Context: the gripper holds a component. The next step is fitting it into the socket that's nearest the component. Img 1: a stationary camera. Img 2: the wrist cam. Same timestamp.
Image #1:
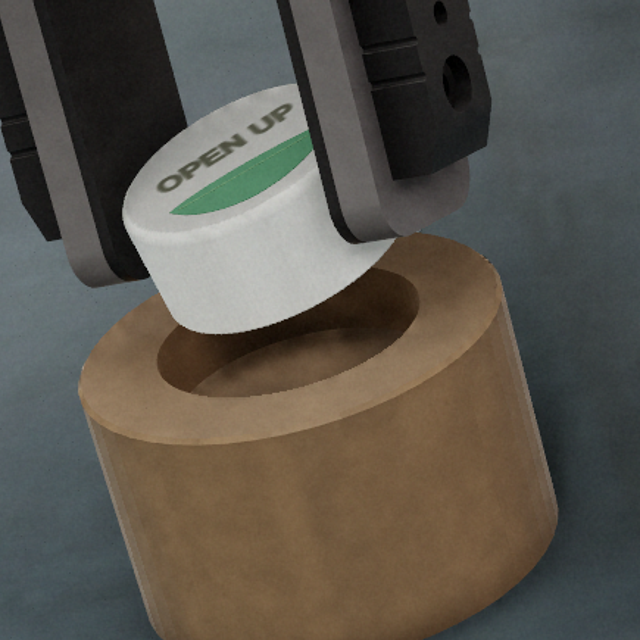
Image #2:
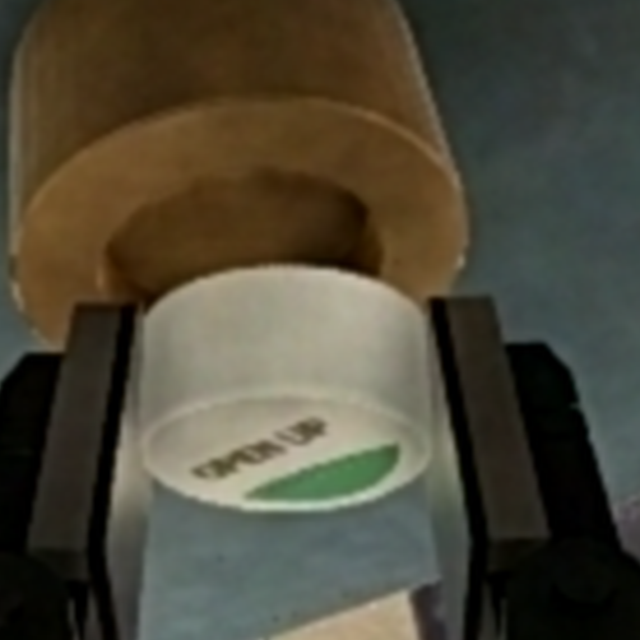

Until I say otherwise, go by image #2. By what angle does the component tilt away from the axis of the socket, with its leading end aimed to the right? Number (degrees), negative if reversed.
9
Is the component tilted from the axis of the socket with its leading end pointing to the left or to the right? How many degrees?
Right, 9°
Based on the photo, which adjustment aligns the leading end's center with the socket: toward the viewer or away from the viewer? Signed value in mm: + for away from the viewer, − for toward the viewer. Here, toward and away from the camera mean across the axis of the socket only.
-0.5
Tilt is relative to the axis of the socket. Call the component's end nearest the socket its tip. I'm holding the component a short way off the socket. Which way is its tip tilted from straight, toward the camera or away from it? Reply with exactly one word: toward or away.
toward
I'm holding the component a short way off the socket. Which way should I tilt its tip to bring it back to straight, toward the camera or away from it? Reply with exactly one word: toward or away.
away
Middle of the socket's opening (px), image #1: (287, 330)
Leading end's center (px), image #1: (289, 252)
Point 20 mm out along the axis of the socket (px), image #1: (245, 178)
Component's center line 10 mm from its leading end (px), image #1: (251, 183)
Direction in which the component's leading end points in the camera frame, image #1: [0.41, 0.77, 0.49]
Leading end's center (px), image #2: (284, 341)
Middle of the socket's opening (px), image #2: (243, 270)
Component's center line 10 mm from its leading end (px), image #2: (285, 424)
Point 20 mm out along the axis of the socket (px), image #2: (267, 415)
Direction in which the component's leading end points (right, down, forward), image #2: [-0.02, -0.73, 0.68]
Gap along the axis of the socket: 10.4 mm
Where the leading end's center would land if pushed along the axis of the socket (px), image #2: (271, 268)
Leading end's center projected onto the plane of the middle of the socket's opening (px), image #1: (311, 330)
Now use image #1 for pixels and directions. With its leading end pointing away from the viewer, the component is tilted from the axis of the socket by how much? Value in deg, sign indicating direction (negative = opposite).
3
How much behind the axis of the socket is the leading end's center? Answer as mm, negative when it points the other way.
-1.9
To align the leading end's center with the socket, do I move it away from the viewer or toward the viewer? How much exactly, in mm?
Away, 1.9 mm
